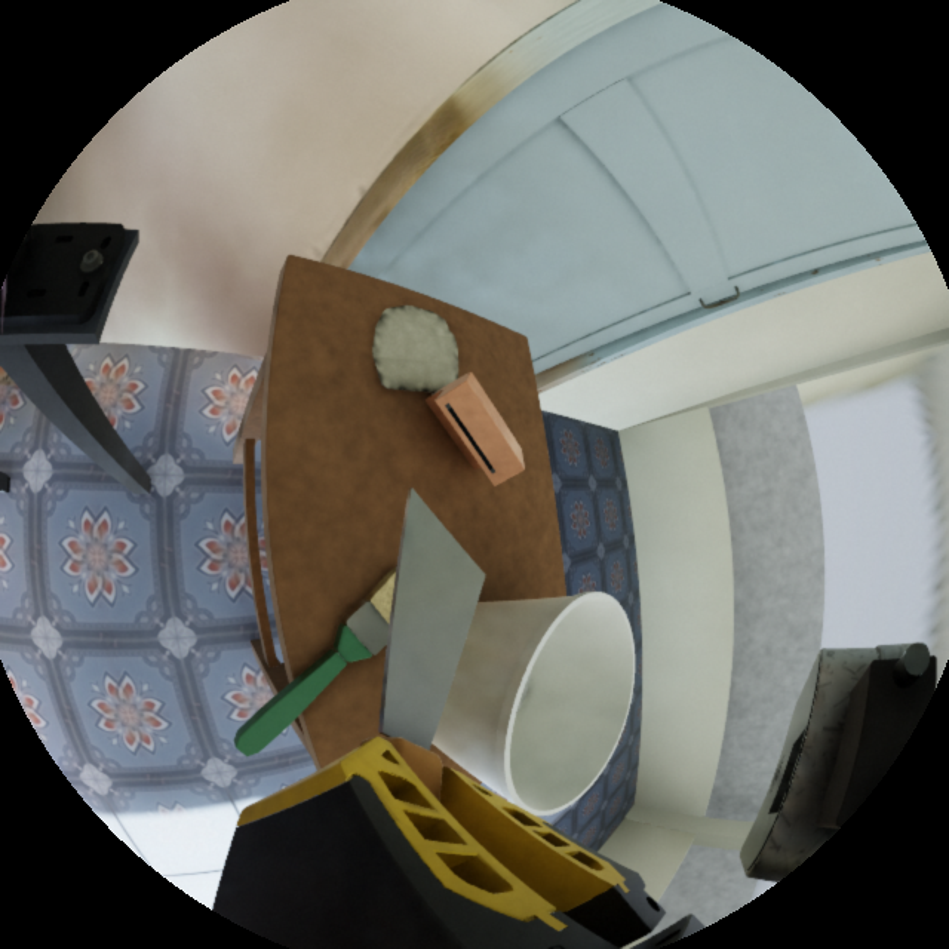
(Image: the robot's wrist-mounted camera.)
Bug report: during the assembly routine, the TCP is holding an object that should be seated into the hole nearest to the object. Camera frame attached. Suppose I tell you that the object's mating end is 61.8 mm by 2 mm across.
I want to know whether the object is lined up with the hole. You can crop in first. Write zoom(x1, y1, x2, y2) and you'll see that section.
zoom(180, 300, 710, 830)
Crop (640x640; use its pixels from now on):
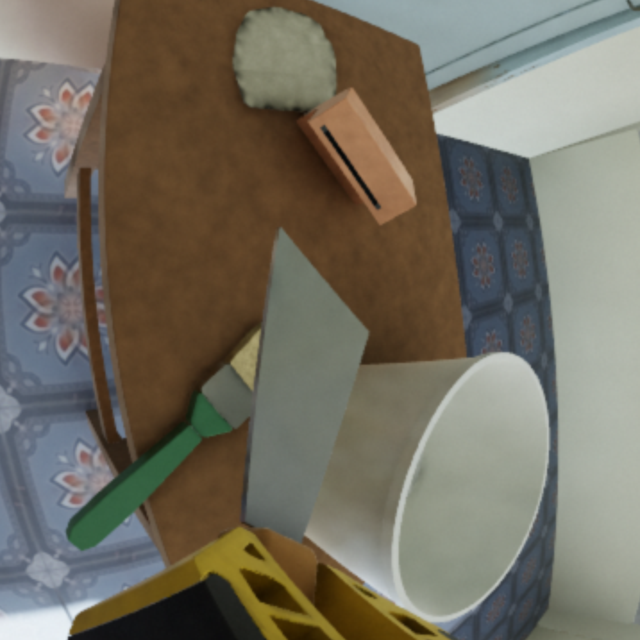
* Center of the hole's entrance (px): [351, 168]
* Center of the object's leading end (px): [326, 284]
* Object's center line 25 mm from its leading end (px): [316, 328]
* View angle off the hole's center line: 20 degrees
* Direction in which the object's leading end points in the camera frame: [0.08, -0.49, 0.87]
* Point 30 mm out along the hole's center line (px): [348, 184]
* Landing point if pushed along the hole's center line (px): [350, 168]
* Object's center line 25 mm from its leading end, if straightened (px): [317, 324]
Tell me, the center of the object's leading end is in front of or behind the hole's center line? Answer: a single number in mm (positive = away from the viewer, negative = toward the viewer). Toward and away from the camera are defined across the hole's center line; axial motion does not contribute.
0.2
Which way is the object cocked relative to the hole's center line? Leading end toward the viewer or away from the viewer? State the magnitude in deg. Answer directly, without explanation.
5 degrees toward
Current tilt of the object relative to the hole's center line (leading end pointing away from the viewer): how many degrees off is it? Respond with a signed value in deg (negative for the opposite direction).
-5
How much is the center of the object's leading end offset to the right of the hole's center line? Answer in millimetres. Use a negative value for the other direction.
-0.6
